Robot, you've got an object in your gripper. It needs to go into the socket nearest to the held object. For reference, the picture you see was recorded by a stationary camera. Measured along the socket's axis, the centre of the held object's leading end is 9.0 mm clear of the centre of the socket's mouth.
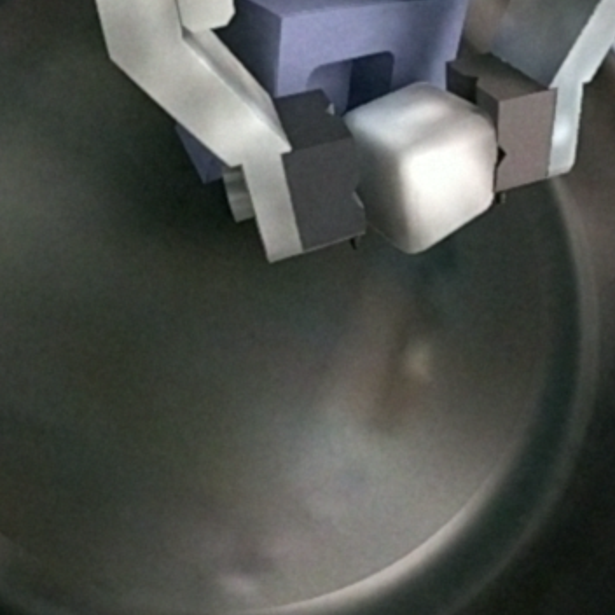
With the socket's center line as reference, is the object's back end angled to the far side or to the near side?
Near side

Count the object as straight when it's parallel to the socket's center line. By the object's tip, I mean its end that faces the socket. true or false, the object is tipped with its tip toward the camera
false

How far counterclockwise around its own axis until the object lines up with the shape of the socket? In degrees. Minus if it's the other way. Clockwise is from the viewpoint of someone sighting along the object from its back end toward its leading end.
-10

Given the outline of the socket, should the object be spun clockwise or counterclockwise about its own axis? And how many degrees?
Clockwise, 10 degrees

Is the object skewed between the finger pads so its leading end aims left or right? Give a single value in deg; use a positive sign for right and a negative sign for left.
-19

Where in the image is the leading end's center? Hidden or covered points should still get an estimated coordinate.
(379, 139)

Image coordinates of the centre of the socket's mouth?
(348, 108)

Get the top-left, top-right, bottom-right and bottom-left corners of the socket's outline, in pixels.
(307, 67), (396, 48), (381, 140), (300, 171)

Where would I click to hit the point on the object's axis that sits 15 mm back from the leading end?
(443, 181)

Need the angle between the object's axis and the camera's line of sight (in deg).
47 degrees

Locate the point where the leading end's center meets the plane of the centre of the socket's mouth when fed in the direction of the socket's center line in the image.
(344, 116)
